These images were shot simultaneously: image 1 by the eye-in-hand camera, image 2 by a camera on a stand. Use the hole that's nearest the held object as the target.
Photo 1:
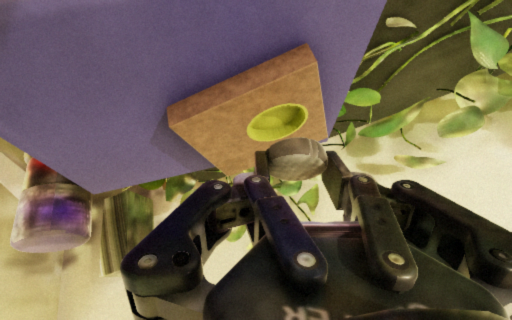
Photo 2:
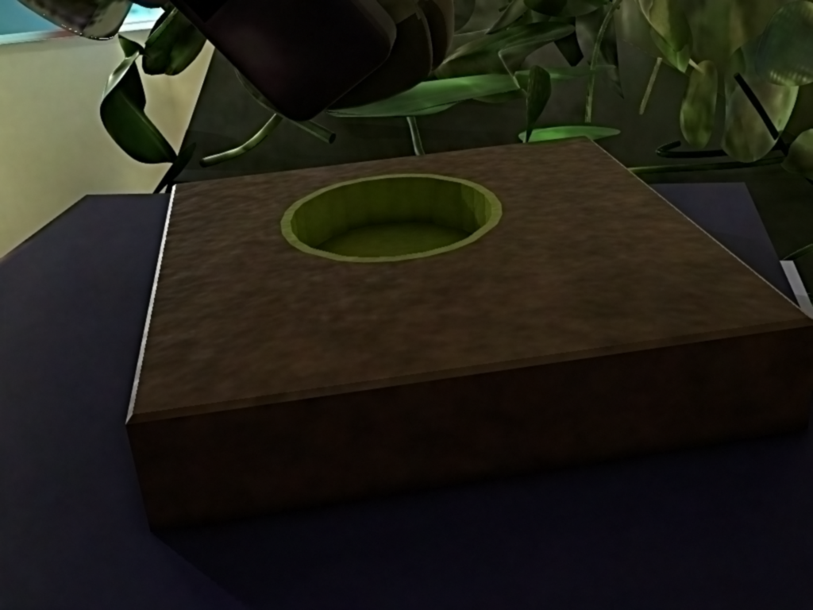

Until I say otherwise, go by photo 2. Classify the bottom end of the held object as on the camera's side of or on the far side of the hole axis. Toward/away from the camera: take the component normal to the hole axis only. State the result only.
far side

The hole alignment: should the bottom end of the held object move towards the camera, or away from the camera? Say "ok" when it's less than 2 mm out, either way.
towards

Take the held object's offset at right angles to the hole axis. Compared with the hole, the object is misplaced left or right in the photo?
Left

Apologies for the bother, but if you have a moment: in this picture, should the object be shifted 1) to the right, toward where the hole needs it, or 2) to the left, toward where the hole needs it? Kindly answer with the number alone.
1

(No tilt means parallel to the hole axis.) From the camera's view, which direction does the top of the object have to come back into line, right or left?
Right

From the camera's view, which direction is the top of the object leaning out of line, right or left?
Left

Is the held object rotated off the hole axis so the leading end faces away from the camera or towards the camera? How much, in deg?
12.9° away
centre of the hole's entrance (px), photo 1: (277, 124)
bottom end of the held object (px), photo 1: (293, 150)
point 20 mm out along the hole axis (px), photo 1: (286, 146)
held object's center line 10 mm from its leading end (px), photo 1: (294, 163)
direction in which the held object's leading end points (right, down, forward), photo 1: [-0.01, -0.84, 0.54]
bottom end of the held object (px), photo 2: (358, 66)
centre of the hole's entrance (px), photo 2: (390, 212)
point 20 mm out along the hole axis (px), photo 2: (381, 106)
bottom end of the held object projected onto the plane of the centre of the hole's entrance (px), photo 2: (371, 208)
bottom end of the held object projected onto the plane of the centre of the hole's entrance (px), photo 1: (281, 119)
